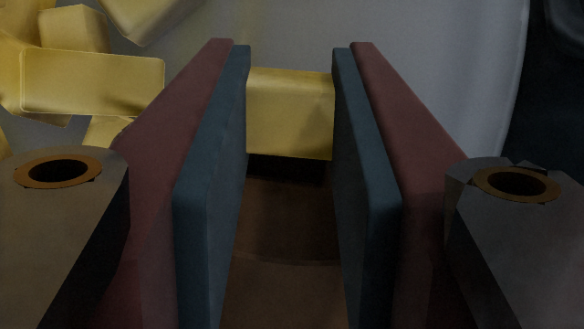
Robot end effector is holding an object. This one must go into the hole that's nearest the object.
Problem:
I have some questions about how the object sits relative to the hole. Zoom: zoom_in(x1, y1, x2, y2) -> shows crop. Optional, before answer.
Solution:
zoom_in(150, 20, 380, 250)
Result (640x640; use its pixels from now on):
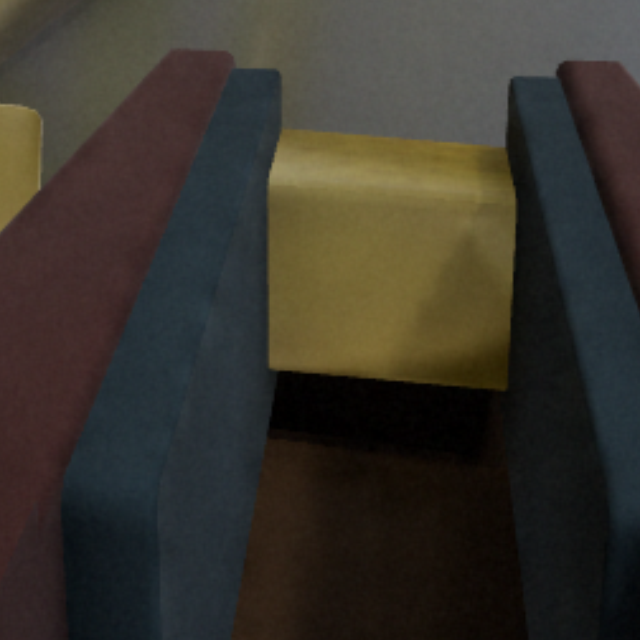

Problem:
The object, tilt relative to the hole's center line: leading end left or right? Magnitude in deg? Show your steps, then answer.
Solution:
Leading end at [370, 344]
10 mm back along its center line: [380, 190]
If it were straight, that would be at [397, 196]
The difference has a component of 17.5 px left
At about 16.51 px/mm, that's 17.5 / 16.51 = 1.1 mm
Its tail end leans asin(1.1 / 10) = 6° that way, so its leading end points right
Final answer: 6 degrees right

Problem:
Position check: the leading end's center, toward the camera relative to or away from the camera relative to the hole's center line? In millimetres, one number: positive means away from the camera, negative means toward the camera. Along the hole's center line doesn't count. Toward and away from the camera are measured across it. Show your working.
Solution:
Leading end at [370, 344], hole at [352, 397]
Gap along the axis ≈ 7.8 mm
Pushed straight in, it lands at [350, 451]
Its miss has a component of 52.9 px toward the camera
Scale that way ≈ 6.94 px/mm
Offset = 52.9 / 6.94 = 7.6 mm
Final answer: -7.6

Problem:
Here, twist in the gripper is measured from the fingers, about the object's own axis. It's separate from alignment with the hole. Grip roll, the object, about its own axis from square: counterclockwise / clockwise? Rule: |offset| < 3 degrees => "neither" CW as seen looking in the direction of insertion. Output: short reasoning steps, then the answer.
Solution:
Across its leading end, its midline runs from [215, 330] to [526, 358]
Square in the fingers, that would run from [214, 333] to [526, 354]
So it's rolled about 4° clockwise
Final answer: Clockwise

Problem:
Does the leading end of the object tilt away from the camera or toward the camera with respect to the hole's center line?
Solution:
Toward

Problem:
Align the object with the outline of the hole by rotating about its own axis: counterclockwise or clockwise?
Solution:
Counterclockwise
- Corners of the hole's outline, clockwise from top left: [206, 331], [494, 372], [512, 471], [191, 427]
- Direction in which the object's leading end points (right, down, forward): [-0.07, 0.92, 0.39]
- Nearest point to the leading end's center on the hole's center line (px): [370, 295]
